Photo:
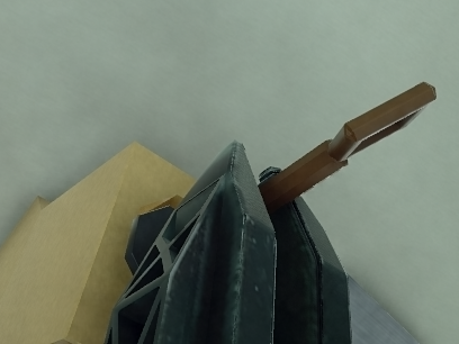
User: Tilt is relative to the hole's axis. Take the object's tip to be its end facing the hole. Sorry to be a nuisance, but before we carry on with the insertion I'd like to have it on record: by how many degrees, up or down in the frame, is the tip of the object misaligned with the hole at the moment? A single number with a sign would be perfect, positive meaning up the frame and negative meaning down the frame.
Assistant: -7°

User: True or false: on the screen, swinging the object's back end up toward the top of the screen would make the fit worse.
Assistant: True

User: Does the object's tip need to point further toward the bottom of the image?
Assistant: No

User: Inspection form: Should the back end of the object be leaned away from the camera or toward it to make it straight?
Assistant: The back end should be leaned 8° toward the camera.

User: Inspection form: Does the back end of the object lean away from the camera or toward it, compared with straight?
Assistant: The back end leans 8° away from the camera.

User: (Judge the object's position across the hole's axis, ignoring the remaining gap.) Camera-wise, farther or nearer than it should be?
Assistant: Nearer
